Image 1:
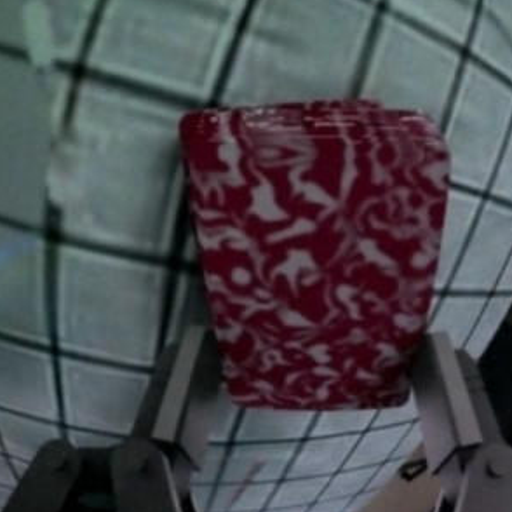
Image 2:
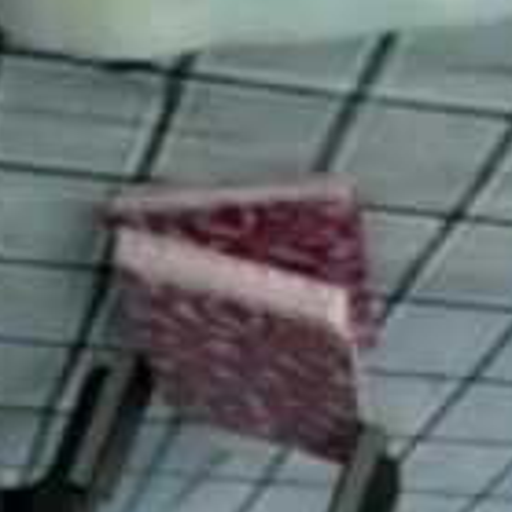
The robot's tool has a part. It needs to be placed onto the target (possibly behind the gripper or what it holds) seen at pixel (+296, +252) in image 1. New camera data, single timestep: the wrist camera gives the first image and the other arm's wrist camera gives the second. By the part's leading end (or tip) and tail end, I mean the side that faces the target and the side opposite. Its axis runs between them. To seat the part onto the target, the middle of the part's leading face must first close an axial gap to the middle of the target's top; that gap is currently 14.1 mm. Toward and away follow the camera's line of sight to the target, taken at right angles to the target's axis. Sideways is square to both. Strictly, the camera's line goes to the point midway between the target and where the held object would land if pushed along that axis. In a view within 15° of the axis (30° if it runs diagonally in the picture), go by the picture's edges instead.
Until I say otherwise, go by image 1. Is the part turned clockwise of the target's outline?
Yes.
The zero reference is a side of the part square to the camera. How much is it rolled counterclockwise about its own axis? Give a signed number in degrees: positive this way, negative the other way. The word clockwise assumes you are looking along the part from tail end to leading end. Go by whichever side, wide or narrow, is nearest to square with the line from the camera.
+2
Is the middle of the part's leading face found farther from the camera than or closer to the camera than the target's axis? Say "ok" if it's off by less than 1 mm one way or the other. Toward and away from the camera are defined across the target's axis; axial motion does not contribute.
ok
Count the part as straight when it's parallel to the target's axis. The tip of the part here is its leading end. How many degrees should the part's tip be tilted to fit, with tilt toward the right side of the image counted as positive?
-18°
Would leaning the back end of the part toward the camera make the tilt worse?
Yes
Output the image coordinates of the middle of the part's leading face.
(314, 277)
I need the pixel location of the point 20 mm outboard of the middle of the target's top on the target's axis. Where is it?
(321, 288)
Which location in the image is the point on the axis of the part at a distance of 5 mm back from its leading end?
(314, 287)
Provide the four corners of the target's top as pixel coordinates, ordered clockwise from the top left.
(175, 113), (384, 96), (376, 332), (226, 373)
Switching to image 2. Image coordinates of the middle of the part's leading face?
(252, 339)
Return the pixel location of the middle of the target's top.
(250, 287)
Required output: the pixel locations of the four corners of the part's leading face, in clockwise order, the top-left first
(112, 223), (349, 290), (373, 438), (172, 379)
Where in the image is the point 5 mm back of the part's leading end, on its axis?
(245, 356)
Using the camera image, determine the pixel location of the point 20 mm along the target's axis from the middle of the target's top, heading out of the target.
(251, 360)
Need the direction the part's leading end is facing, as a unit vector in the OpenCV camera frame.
[0.31, -0.84, 0.45]
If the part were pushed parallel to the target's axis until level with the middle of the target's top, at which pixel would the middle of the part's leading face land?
(252, 288)
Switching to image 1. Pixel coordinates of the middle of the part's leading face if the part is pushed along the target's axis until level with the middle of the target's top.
(298, 252)
